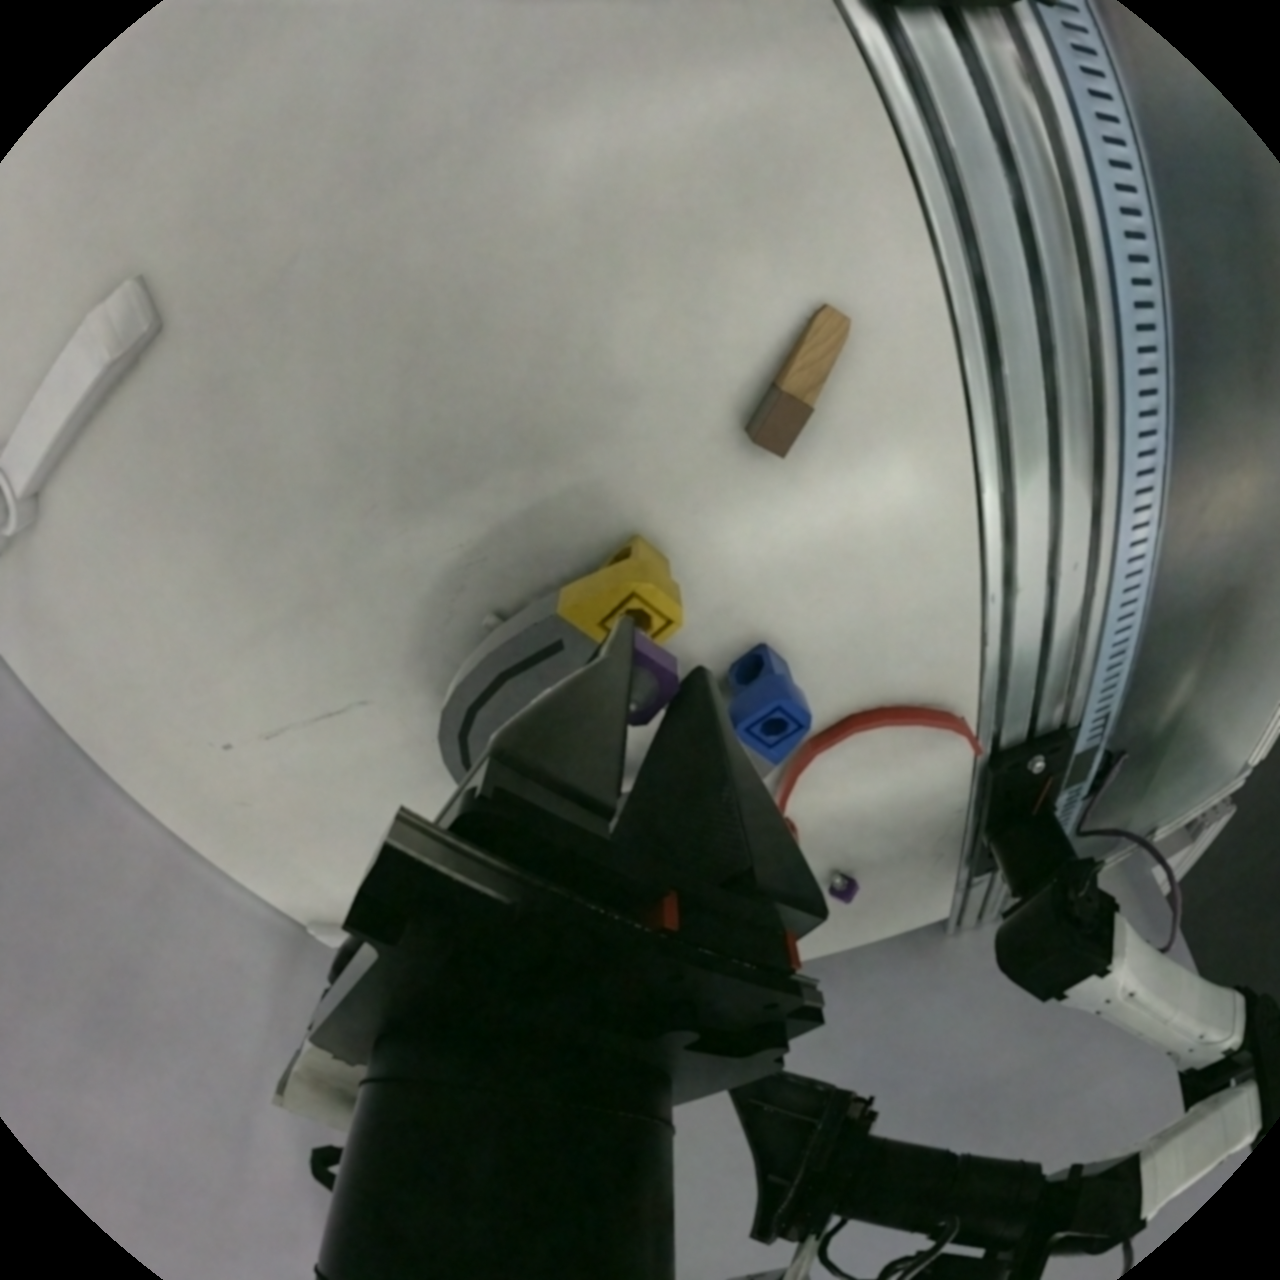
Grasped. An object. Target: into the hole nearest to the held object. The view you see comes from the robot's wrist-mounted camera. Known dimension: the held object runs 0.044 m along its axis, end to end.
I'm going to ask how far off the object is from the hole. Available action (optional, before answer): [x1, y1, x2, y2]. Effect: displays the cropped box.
[540, 550, 730, 740]
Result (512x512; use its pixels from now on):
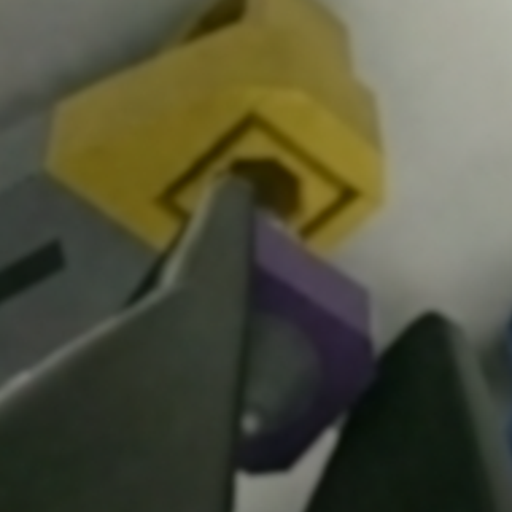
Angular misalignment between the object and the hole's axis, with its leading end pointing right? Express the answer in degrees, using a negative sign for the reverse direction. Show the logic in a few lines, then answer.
Leading end at [261, 226]
30 mm back along its center line: [251, 353]
If it were straight, that would be at [265, 400]
The difference has a component of 13.2 px left
At about 9.65 px/mm, that's 13.2 / 9.65 = 1.4 mm
Its tail end leans asin(1.4 / 30) = 3° that way, so its leading end points right
So: 3
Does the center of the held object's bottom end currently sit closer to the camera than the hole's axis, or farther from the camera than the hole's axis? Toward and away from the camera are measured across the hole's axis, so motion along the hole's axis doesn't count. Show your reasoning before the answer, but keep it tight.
Leading end at [261, 226], hole at [255, 197]
Gap along the axis ≈ 15.2 mm
Pushed straight in, it lands at [260, 155]
Its miss has a component of 42.6 px closer to the camera
Scale that way ≈ 6.27 px/mm
Offset = 42.6 / 6.27 = 6.8 mm
So: closer
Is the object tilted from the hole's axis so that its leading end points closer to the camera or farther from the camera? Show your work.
If it were straight, the object would be seen about 37° from end-on
It's seen about 26° from end-on
Its tail end leans 37 - 26 = 11° closer to the camera, so its leading end points farther from the camera
So: farther
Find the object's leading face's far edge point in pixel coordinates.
[261, 249]
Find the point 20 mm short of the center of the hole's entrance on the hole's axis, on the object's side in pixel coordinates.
[257, 296]
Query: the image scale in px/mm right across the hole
7.6
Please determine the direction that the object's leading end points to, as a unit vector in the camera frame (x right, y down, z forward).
[0.03, -0.44, 0.90]
